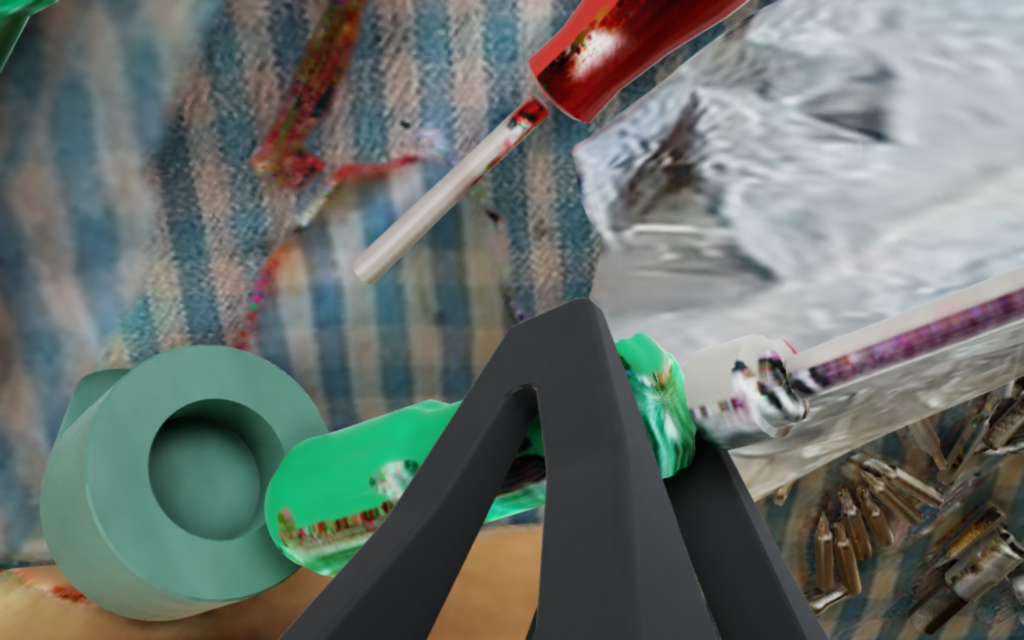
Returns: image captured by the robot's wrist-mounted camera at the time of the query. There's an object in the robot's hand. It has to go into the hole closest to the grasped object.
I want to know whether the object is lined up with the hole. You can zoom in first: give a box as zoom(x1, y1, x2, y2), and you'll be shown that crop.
zoom(100, 90, 650, 640)
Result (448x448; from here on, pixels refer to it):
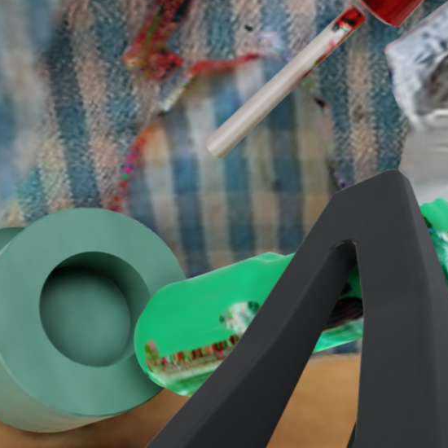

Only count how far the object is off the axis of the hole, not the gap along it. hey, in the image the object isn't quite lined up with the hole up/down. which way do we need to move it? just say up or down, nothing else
up

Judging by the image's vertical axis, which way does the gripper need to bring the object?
Up

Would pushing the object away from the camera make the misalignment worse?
Yes

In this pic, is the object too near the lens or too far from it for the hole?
Too far

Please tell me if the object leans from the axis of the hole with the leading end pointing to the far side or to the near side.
Near side

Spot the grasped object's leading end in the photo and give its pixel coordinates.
(167, 346)

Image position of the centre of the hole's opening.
(97, 308)

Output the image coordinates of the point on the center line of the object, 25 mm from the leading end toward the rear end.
(243, 320)

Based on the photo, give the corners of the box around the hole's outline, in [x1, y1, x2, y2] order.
[39, 251, 152, 366]

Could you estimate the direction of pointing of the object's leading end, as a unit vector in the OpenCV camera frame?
[-0.72, 0.31, 0.62]

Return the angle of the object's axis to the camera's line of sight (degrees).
39°

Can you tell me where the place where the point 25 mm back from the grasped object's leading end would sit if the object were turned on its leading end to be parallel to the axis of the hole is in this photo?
(221, 323)

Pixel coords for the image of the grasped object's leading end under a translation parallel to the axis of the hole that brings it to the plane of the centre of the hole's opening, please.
(159, 349)

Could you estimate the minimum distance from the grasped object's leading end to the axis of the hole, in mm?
16.4 mm
